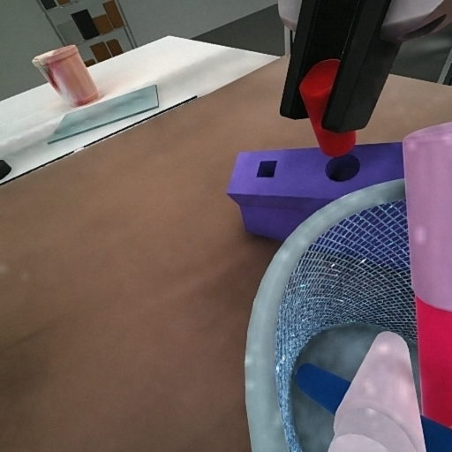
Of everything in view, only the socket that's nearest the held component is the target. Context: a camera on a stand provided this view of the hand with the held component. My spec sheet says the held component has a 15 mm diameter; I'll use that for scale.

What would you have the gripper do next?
Swing the held component's tail end 2.0° right and 2.7° to the far side, pivoting on its leading end. Move the held component 2 mm to the near side. Then slide it straight in.
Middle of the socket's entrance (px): [342, 167]
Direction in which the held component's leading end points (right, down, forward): [0.52, 0.28, 0.81]
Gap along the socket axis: 18 mm
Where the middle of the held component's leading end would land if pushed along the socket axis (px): [341, 165]
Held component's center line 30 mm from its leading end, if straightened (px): [329, 93]
